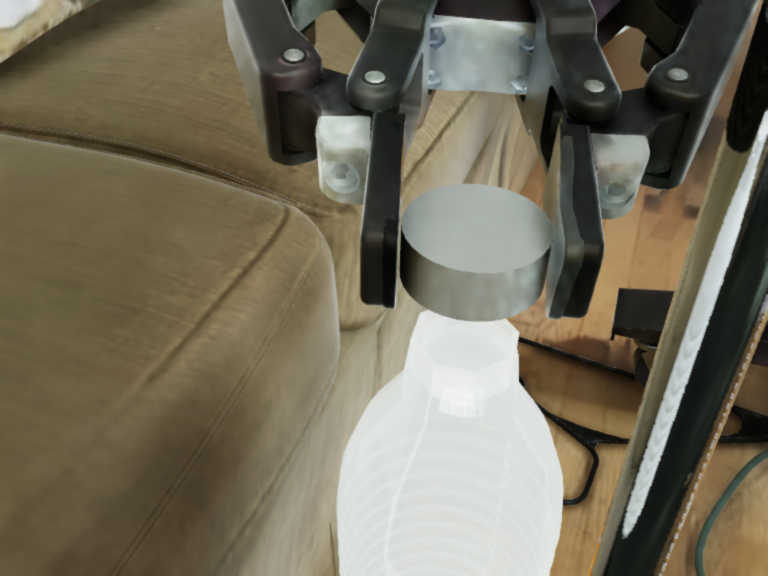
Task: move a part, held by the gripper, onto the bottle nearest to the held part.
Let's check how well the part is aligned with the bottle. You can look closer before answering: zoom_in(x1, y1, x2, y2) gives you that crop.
zoom_in(270, 200, 590, 520)
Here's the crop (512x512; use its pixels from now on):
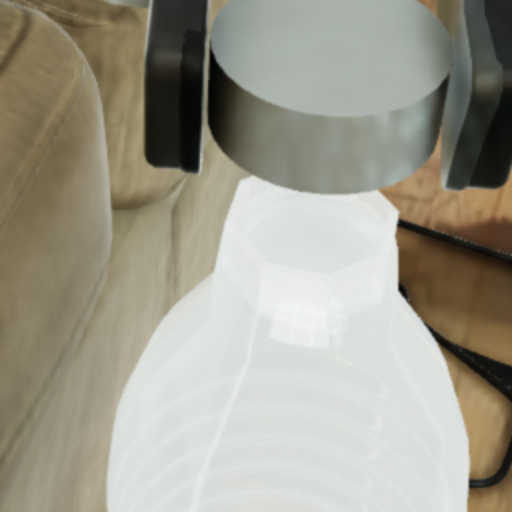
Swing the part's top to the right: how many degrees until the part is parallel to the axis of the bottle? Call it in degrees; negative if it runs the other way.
0
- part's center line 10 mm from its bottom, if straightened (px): (328, 54)
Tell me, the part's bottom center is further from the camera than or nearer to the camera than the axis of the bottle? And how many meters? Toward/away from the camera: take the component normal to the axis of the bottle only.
0.0030 m nearer
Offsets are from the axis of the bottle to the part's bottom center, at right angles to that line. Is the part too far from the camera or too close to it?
Too close to the camera, by 3.0 mm.
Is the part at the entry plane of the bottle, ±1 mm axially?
no
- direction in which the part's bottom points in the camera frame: [-0.02, 0.76, 0.64]
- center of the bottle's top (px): (312, 218)
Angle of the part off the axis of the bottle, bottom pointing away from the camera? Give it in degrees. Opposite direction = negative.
-1
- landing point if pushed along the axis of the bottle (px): (310, 233)
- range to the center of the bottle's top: 18.9 cm
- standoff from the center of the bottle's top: 0.0210 m
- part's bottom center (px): (322, 117)
